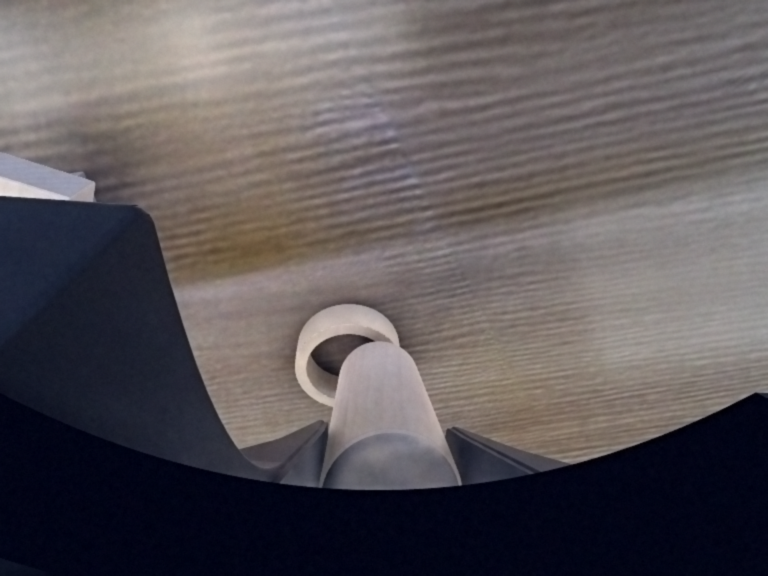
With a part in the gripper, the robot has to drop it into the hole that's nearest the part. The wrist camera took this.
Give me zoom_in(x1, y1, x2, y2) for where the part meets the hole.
zoom_in(210, 176, 610, 576)
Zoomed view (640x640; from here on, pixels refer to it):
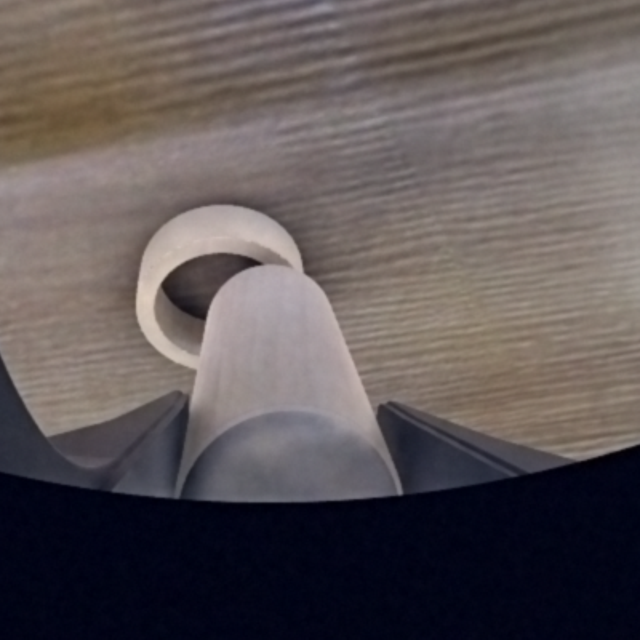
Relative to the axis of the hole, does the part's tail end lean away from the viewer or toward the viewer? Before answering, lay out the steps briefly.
If it were straight, the part would be seen about 40° from end-on
It's seen about 16° from end-on
Its tail end leans 40 - 16 = 24° toward the viewer, so its leading end points away from the viewer
Final answer: Toward
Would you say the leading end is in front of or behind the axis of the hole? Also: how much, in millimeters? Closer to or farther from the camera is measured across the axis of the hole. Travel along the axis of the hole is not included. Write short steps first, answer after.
Leading end at (270, 327), hole at (221, 308)
Gap along the axis ≈ 8.5 mm
Pushed straight in, it lands at (268, 305)
Its miss has a component of 1.0 px toward the viewer
Scale that way ≈ 3.25 px/mm
Offset = 1.0 / 3.25 = 0.3 mm
Final answer: In front, 0.3 mm
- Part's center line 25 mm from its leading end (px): (273, 360)
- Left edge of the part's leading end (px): (206, 330)
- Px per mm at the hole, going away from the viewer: 3.3
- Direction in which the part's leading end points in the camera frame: [-0.03, -0.10, 0.99]
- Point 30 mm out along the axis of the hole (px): (221, 395)
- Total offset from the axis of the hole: 11.6 mm
